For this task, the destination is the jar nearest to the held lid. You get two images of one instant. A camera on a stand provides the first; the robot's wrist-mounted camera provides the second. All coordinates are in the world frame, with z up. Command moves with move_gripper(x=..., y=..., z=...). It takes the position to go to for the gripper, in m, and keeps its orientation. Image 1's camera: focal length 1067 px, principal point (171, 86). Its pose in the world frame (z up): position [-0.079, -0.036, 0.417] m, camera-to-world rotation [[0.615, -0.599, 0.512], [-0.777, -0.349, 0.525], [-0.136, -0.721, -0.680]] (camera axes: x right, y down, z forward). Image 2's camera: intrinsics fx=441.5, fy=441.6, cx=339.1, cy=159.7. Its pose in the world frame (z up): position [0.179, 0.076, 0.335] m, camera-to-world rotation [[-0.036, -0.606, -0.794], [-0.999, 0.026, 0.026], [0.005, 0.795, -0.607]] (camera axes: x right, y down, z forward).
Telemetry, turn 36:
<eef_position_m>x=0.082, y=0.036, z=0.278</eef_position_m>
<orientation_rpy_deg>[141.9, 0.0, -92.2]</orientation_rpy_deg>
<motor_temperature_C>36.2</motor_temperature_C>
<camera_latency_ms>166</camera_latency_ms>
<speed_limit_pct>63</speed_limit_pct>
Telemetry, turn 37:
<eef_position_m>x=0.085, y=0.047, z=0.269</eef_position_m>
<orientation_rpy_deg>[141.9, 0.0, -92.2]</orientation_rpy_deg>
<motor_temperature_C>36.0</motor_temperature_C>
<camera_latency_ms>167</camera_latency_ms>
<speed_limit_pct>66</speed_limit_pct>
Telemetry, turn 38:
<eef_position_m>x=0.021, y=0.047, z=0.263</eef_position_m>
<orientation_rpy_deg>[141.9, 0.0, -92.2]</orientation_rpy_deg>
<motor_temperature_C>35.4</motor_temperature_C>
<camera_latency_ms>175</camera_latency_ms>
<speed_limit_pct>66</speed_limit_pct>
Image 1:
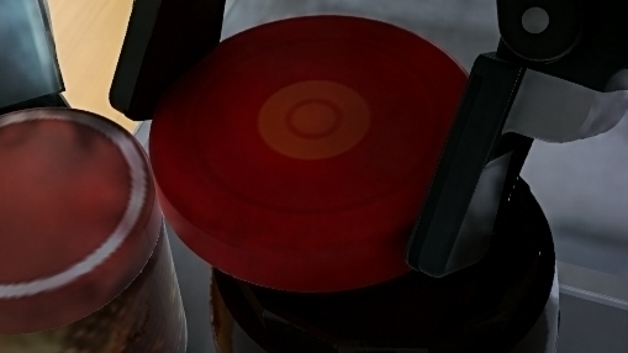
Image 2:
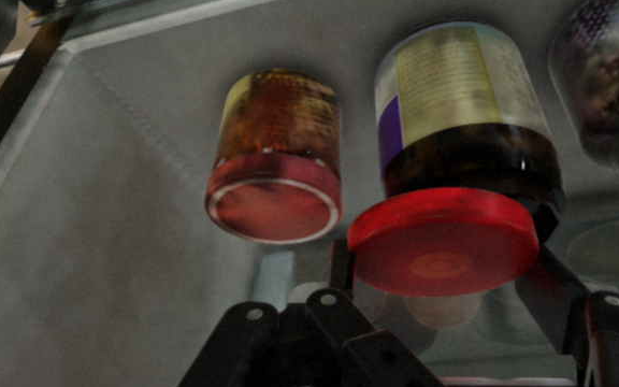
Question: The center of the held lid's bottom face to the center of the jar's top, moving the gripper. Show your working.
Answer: Now at x=0.021, y=0.047, z=0.263
Move by x=-0.005, y=-0.016, z=-0.003
x: 0.021 - 0.005 = 0.016
y: 0.047 - 0.016 = 0.031
z: 0.263 - 0.003 = 0.260
=> move_gripper(x=0.016, y=0.031, z=0.260)
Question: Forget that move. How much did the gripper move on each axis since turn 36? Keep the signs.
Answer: x=-0.061, y=0.011, z=-0.015
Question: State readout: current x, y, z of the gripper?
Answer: x=0.021, y=0.047, z=0.263
